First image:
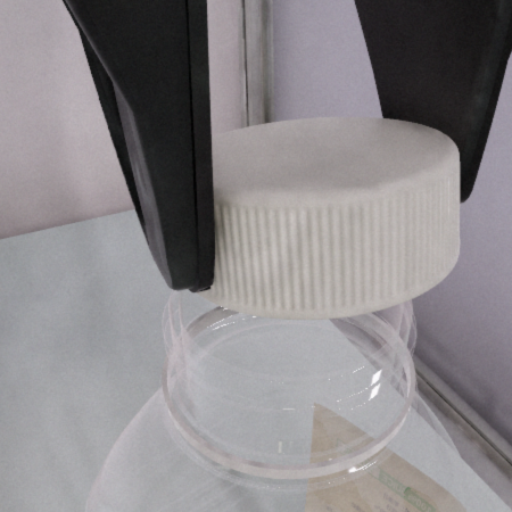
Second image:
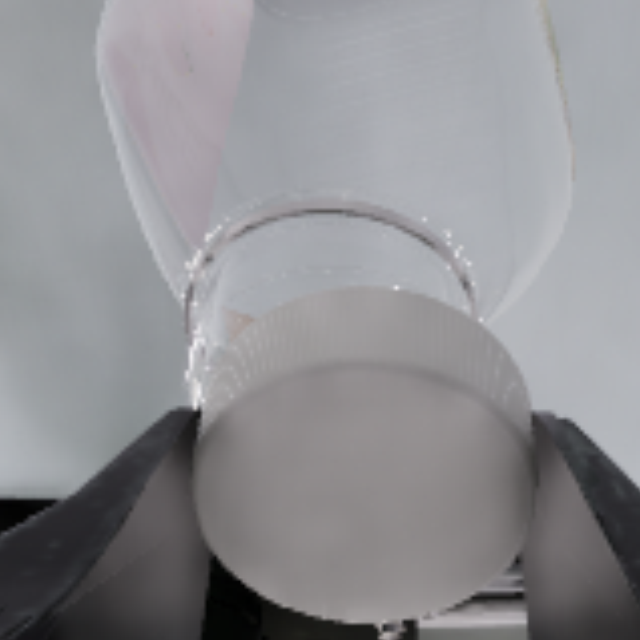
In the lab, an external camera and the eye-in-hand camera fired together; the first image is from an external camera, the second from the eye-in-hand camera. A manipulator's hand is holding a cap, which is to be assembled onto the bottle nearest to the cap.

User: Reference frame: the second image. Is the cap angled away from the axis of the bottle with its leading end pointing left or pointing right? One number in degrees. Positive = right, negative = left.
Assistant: 1
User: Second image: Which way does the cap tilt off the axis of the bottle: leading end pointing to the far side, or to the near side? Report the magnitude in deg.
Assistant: 9° to the far side
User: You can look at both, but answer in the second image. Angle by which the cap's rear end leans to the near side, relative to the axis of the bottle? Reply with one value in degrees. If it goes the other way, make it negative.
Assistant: 9
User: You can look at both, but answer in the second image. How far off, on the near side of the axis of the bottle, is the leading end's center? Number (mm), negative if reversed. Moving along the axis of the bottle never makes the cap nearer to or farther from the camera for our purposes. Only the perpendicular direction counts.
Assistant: 2
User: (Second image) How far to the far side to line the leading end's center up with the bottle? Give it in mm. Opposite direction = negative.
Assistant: 2
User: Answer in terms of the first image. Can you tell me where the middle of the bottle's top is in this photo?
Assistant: (291, 295)
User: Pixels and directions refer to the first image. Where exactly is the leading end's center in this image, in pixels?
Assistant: (318, 246)
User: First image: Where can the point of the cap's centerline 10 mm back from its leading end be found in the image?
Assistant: (314, 184)
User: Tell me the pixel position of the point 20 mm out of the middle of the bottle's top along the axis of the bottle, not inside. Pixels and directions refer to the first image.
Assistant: (292, 176)
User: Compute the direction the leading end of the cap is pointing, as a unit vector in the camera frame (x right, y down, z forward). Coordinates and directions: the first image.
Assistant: [0.11, 0.95, 0.28]
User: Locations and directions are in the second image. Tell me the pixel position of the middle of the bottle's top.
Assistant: (325, 404)
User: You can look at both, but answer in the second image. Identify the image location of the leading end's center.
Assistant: (367, 427)
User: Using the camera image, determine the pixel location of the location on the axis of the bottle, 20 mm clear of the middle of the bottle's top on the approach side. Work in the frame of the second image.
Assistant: (318, 520)
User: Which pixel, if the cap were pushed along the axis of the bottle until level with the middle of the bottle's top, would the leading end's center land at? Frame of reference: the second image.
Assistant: (368, 394)
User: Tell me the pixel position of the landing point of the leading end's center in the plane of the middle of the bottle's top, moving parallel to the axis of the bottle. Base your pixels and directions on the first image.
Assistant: (317, 278)
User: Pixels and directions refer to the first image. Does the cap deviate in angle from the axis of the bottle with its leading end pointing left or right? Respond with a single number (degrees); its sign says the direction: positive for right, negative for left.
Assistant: 5
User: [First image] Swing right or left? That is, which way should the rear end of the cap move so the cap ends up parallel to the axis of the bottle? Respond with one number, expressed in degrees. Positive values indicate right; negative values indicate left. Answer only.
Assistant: 5
